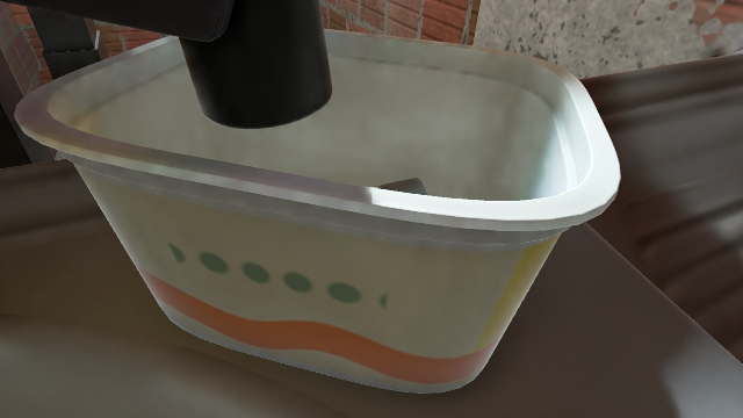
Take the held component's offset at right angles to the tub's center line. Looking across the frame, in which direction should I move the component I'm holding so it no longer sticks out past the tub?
To the right.
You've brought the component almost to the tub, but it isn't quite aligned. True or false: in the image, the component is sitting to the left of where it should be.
True
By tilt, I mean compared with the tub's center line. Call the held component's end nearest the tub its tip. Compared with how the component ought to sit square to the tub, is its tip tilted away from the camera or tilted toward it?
Away from the camera
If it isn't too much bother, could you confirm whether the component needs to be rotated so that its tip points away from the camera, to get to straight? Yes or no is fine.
No
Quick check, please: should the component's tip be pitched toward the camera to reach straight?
Yes
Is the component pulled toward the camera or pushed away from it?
pulled
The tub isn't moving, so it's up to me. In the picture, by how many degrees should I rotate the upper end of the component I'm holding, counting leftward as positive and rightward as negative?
-5°
